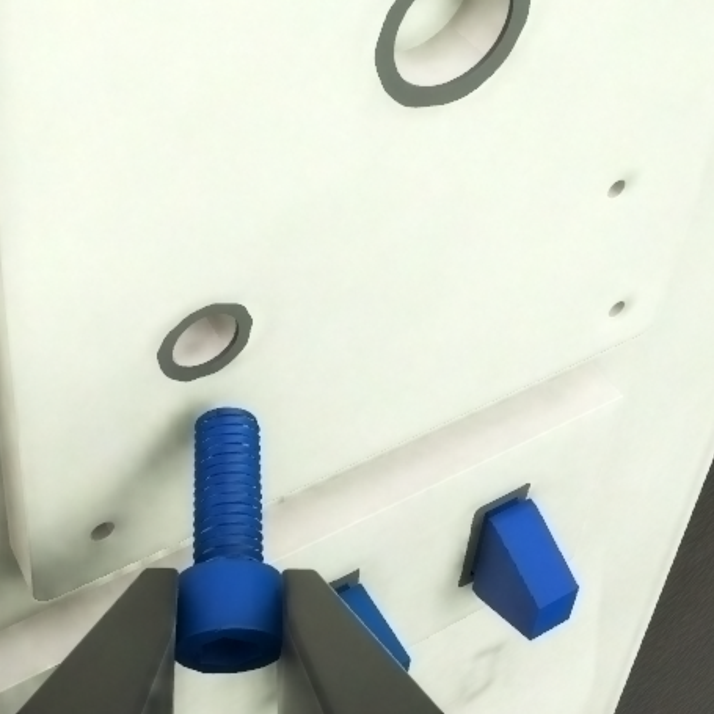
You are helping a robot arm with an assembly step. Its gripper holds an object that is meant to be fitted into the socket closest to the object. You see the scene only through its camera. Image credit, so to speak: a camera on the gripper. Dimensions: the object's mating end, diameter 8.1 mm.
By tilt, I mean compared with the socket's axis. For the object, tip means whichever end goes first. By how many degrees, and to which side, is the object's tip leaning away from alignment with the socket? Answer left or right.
28 degrees, right

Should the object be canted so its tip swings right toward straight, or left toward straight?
Left

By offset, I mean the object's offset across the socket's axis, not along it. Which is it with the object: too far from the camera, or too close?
Too far from the camera, 9 mm.

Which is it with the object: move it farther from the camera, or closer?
Move it closer to the camera, 9 mm.

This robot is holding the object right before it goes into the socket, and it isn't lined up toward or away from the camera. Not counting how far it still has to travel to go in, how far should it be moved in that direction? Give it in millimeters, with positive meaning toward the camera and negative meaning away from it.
+9 mm
